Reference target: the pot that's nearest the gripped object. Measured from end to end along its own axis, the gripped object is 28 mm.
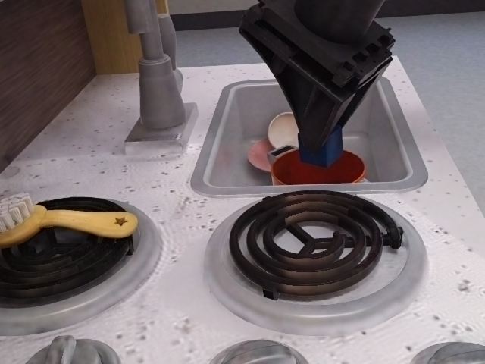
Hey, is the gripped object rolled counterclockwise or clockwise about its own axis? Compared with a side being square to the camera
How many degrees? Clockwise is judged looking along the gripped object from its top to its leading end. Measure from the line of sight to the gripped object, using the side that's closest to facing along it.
clockwise, 33°
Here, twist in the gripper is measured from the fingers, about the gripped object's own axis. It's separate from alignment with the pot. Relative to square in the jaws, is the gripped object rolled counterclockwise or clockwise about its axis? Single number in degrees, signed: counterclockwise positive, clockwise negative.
0
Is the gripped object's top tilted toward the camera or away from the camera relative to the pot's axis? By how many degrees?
toward, 2°
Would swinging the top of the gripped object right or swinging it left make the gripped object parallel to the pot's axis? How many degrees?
right, 3°
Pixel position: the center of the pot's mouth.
(317, 166)
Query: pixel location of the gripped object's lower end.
(321, 158)
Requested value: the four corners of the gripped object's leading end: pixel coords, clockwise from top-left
(299, 162), (316, 148), (343, 154), (327, 169)
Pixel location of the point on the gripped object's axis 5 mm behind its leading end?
(321, 153)
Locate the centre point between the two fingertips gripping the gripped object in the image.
(318, 143)
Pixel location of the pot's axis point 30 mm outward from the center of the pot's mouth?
(317, 136)
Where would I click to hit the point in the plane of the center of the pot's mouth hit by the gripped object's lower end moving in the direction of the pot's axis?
(321, 169)
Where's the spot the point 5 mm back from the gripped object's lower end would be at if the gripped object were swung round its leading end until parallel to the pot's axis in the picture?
(321, 153)
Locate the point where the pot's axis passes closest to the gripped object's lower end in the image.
(317, 155)
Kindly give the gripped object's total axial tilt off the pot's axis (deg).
4°
